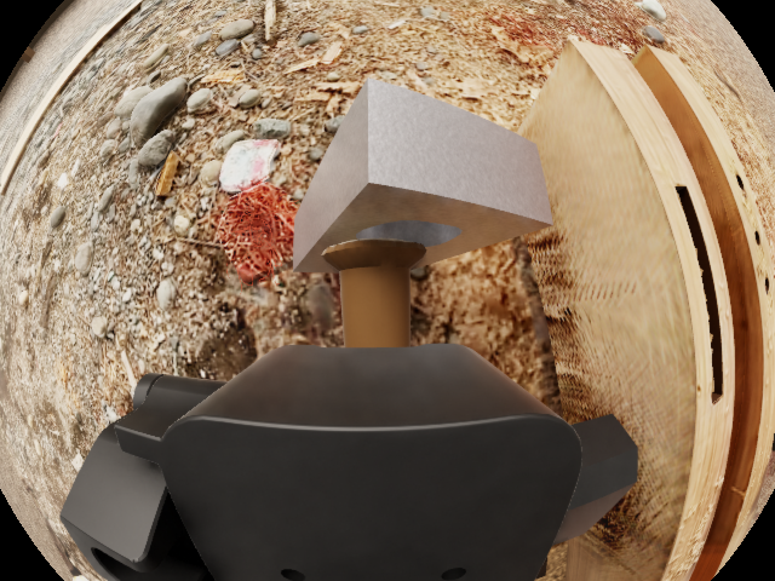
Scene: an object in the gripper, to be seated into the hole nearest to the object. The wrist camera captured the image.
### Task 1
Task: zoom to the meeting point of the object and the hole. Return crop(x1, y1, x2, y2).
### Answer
crop(240, 120, 560, 440)
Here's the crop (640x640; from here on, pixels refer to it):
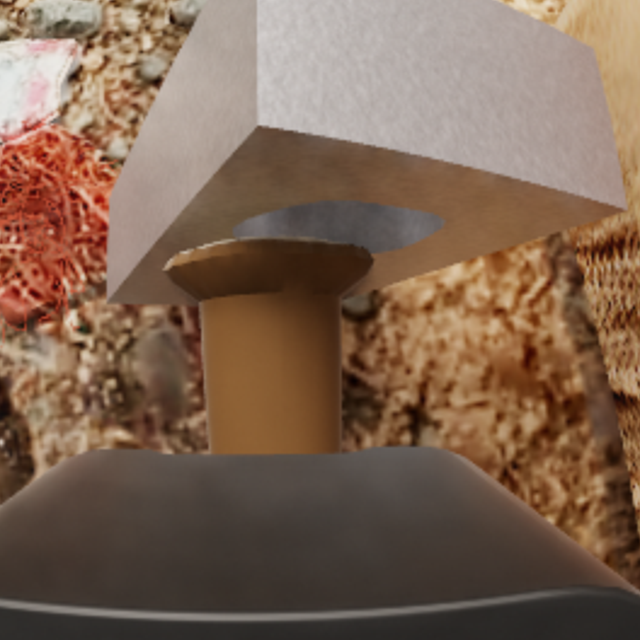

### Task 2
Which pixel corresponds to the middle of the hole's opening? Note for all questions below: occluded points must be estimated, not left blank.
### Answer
(338, 233)

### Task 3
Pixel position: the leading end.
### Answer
(268, 245)

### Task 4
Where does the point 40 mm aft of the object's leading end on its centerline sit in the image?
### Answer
(273, 400)

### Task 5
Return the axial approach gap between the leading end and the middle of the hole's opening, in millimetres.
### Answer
3 mm

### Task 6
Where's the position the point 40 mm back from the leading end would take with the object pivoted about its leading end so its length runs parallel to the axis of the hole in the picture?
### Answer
(272, 400)

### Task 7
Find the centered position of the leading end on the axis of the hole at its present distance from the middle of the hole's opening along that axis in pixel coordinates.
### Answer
(339, 243)

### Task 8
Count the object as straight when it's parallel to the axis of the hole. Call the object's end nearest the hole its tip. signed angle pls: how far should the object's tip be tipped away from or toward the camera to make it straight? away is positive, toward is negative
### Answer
+3.1°

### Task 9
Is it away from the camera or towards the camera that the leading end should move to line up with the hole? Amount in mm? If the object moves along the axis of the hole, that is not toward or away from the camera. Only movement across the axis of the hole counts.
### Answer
Can't tell exactly from this view: somewhere between 3 mm towards and 7 mm away. I'd look again from closer, or from another side.

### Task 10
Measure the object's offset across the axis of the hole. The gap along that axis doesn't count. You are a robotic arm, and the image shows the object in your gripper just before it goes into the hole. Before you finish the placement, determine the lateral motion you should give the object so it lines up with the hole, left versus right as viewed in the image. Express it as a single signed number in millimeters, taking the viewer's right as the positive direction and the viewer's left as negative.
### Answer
+18 mm
